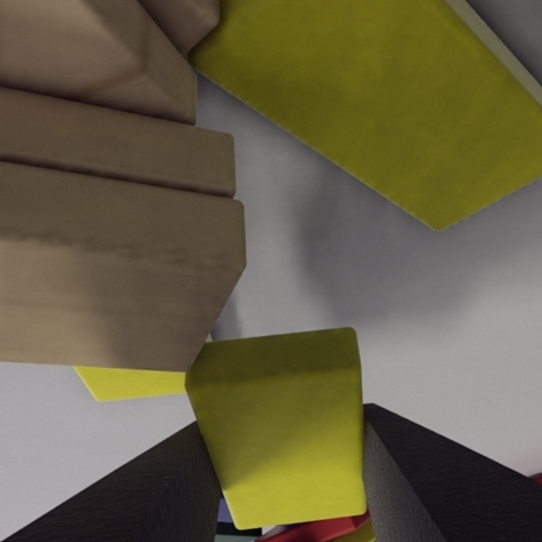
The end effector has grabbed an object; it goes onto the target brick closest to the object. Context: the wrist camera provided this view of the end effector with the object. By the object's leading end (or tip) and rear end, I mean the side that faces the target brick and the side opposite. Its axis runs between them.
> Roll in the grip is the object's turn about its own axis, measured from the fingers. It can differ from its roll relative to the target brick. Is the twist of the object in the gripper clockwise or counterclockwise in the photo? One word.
counterclockwise
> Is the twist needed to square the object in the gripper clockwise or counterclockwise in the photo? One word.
clockwise
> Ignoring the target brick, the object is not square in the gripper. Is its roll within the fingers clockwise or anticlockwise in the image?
Anticlockwise
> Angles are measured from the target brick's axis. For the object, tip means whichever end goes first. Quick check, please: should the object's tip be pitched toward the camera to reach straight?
Yes
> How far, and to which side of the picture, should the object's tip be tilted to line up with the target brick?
2.1° to the left
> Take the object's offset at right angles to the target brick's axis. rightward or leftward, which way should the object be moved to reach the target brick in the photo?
leftward
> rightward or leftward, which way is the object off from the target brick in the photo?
rightward
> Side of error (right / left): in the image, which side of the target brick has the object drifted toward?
Right
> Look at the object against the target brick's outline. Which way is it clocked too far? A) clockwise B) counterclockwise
B
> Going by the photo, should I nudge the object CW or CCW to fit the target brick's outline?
Nudge it 4.1° CW.
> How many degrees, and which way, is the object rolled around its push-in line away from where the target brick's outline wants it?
4.1° counterclockwise.
